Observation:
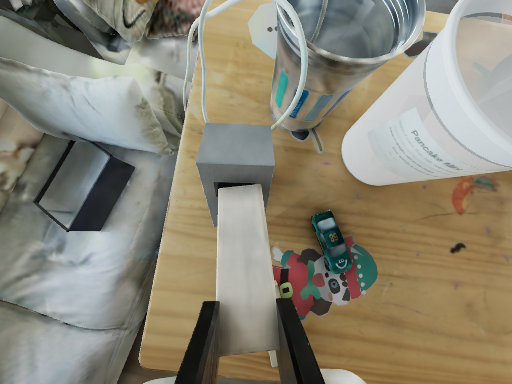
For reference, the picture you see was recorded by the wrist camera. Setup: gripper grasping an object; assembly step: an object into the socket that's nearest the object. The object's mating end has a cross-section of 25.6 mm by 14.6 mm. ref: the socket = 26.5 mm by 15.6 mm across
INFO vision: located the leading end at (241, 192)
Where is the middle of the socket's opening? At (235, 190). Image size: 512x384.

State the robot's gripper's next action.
Swing the object's tail end 5.1° left and 2.9° closer to the camera, pivoting on its leading end. Turn it 6.1° clockwise, as seen from its tail end. Shift the object 4 mm left and 3 mm farther from the camera. Then push it straight in.
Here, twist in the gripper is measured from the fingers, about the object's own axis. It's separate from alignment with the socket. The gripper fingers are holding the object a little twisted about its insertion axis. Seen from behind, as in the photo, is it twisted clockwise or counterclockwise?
Counterclockwise
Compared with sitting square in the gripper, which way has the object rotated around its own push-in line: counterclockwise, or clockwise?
It has rotated counterclockwise, by 5.4 degrees.
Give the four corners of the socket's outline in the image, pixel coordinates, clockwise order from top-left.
(213, 182), (256, 183), (255, 197), (216, 196)
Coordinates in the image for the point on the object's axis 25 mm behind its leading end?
(243, 229)
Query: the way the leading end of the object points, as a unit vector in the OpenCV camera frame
[-0.09, -0.83, 0.55]
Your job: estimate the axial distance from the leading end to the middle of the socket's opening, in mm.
4
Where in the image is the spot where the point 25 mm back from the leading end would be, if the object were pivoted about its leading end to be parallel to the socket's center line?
(239, 228)
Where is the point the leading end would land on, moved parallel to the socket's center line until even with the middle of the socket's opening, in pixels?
(241, 187)
